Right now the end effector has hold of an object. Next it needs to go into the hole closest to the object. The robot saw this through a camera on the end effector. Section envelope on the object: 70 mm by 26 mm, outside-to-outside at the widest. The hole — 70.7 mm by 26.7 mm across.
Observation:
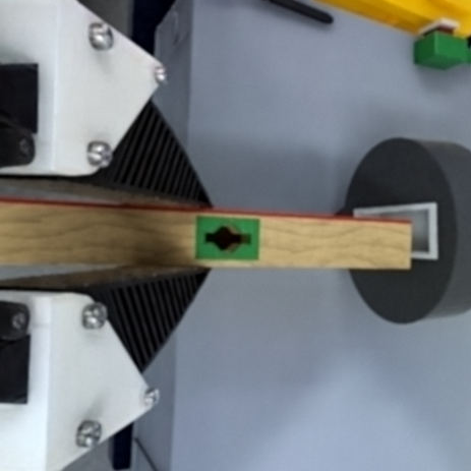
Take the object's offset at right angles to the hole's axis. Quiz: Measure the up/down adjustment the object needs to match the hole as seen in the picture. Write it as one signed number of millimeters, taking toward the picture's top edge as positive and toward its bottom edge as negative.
+7 mm

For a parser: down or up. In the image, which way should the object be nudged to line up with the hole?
up

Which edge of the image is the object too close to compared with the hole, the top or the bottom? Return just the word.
bottom

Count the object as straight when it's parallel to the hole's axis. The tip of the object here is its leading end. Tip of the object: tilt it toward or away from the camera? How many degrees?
Away, 6°

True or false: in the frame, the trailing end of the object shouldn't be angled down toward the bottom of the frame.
False

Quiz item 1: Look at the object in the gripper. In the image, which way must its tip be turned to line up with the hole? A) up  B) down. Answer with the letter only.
A

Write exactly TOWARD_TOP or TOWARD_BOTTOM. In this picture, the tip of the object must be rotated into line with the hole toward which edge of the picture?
TOWARD_TOP

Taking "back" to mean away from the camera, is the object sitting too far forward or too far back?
too far forward

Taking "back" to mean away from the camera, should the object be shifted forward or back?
back
